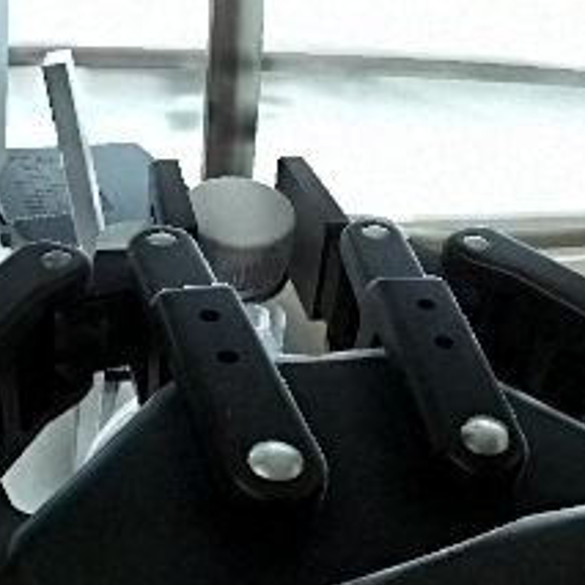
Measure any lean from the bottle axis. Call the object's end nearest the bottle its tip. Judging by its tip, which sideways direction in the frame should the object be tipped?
Right
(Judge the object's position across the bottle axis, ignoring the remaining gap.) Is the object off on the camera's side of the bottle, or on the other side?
the other side
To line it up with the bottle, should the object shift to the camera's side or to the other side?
the camera's side
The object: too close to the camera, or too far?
Too far
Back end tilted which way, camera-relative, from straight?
Toward the camera.
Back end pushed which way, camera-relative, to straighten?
Away from the camera.
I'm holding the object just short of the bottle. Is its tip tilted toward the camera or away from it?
Away from the camera.
